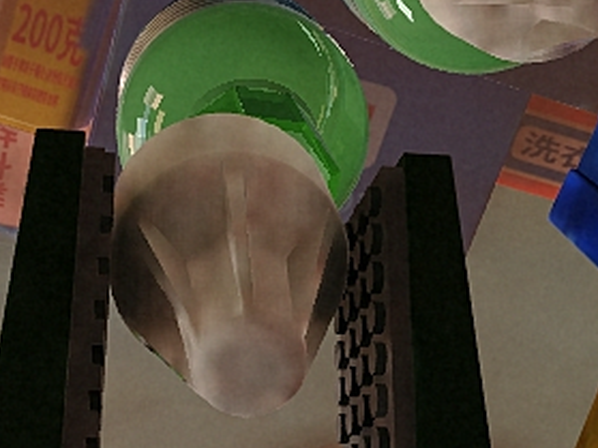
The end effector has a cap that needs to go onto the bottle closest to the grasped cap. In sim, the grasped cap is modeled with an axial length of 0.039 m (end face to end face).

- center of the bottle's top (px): (262, 190)
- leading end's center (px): (220, 220)
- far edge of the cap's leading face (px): (246, 317)
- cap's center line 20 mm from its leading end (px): (233, 284)
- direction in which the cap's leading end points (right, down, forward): [-0.06, -0.35, 0.94]
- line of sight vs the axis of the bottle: 20.3°
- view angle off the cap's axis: 19.7°
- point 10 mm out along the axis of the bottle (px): (270, 217)

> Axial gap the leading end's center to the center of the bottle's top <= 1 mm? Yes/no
no
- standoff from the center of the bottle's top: 12.8 mm
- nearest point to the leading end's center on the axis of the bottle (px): (273, 225)
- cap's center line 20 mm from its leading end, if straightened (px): (233, 289)
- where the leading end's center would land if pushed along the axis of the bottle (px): (213, 186)

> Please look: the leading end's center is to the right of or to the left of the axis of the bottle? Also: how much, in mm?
6.2 mm left

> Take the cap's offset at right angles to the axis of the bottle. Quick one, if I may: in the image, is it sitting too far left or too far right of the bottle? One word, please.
left

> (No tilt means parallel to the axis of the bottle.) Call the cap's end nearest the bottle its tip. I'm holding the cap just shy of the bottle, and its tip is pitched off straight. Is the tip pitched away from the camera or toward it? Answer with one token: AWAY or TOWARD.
AWAY

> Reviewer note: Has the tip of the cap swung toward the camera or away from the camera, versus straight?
The tip has swung 1.6° away from the camera.
